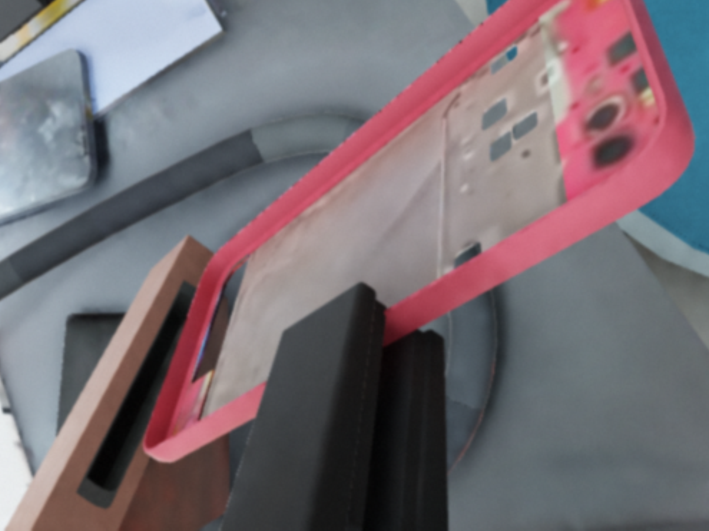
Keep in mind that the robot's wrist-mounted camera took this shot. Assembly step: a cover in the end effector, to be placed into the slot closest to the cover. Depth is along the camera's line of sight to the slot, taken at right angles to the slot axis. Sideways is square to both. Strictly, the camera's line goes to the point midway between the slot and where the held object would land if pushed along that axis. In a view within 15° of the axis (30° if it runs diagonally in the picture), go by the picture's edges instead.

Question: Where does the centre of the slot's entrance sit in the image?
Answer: (150, 381)
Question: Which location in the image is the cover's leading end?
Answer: (185, 353)
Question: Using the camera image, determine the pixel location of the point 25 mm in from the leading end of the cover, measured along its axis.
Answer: (230, 320)
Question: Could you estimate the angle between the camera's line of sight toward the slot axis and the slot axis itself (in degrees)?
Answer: 33
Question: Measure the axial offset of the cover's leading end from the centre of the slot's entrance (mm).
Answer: 30
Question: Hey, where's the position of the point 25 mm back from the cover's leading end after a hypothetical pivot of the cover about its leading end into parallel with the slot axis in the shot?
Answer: (229, 321)
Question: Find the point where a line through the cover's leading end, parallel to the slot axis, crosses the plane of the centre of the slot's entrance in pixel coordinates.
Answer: (140, 386)
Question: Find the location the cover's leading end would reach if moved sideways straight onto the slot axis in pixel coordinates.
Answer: (196, 348)
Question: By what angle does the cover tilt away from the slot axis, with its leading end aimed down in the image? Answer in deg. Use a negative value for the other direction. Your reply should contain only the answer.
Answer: 0
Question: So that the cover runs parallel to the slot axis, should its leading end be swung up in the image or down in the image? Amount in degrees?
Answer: 0°
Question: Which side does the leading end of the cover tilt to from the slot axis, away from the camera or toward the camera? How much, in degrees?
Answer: 1° toward
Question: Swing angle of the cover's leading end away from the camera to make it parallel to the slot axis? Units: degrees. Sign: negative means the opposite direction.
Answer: 1
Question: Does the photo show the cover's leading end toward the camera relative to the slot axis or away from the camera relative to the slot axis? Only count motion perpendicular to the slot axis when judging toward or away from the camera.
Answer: Toward
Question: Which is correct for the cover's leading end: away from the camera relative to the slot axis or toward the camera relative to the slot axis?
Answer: Toward
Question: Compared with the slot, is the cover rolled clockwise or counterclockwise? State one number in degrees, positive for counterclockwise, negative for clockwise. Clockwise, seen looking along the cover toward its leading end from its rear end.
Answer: 5
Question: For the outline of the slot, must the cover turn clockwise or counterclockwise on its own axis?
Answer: Clockwise
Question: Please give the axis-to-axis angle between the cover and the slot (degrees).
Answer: 1
